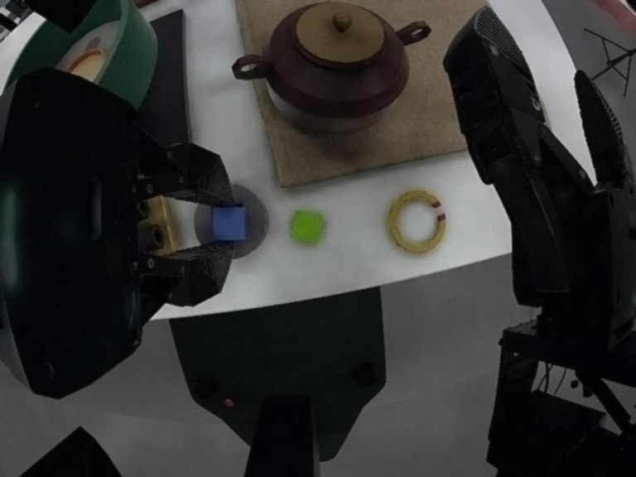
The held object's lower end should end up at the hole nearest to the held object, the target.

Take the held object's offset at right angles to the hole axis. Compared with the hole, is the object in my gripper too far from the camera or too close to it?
It's too close to the camera.
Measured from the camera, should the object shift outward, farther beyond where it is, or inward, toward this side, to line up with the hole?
Outward
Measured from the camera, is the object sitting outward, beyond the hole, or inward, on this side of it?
Inward
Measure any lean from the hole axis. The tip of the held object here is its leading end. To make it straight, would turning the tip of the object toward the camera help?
Yes
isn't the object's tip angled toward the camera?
no
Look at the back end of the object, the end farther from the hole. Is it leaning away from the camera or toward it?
Toward it
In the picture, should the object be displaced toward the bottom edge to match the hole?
No
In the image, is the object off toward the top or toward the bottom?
Bottom
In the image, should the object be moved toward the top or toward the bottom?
Top
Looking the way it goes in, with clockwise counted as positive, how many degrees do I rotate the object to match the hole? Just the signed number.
-5.5
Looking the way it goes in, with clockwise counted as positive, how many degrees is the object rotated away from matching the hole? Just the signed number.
+5.5
